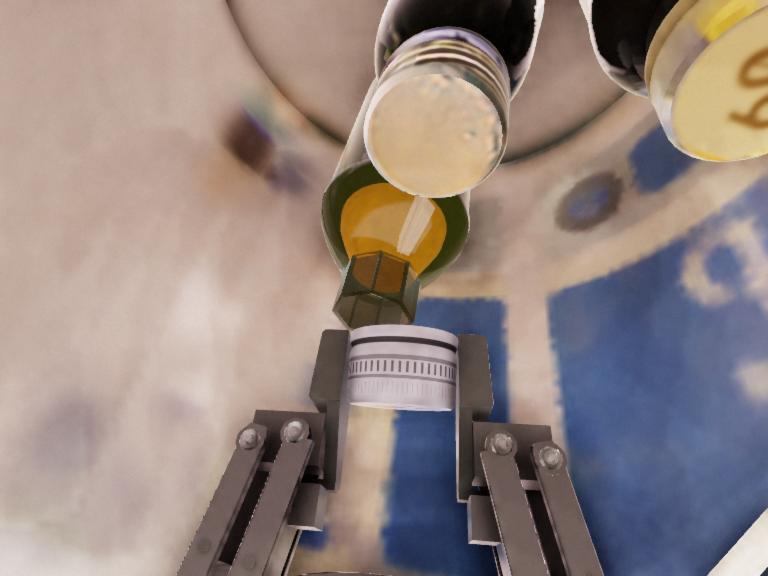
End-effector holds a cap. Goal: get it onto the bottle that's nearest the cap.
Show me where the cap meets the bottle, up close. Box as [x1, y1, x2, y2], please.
[300, 160, 560, 420]
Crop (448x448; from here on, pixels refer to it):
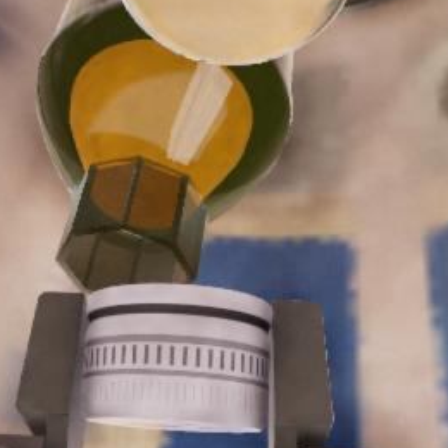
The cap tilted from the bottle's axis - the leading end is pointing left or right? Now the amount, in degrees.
8 degrees left
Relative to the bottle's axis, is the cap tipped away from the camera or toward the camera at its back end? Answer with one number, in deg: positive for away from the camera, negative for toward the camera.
20
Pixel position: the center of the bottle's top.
[125, 269]
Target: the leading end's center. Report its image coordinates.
[179, 305]
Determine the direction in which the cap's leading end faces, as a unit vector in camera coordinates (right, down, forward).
[0.06, -0.95, 0.32]
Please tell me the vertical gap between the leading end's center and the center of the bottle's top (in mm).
5.4
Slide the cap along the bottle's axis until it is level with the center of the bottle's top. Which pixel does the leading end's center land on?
[183, 278]
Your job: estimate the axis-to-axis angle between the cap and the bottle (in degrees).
21
